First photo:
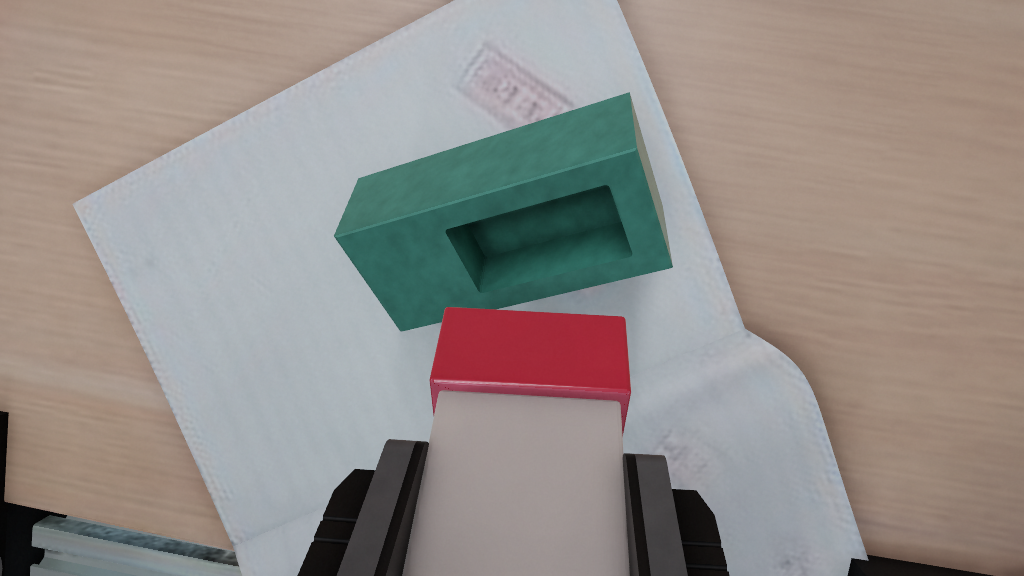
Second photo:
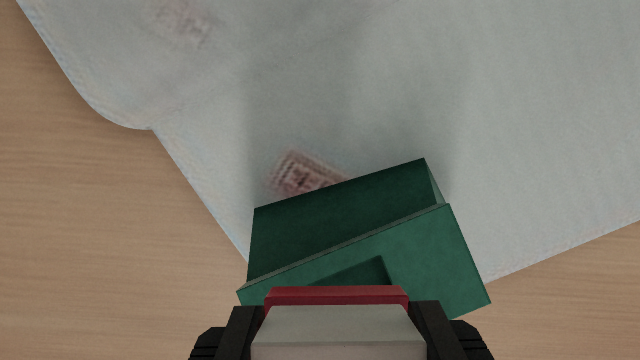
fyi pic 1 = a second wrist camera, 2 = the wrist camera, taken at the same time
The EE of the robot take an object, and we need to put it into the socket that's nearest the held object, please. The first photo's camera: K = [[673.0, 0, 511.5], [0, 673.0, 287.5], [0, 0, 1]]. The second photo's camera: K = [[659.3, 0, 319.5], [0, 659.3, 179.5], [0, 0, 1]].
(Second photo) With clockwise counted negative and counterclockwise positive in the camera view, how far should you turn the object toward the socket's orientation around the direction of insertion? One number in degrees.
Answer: +21.6°
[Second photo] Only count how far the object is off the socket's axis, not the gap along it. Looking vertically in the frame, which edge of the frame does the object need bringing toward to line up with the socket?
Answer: The bottom edge
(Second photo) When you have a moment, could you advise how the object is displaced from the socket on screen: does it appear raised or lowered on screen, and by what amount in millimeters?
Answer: Raised, 2.3 mm
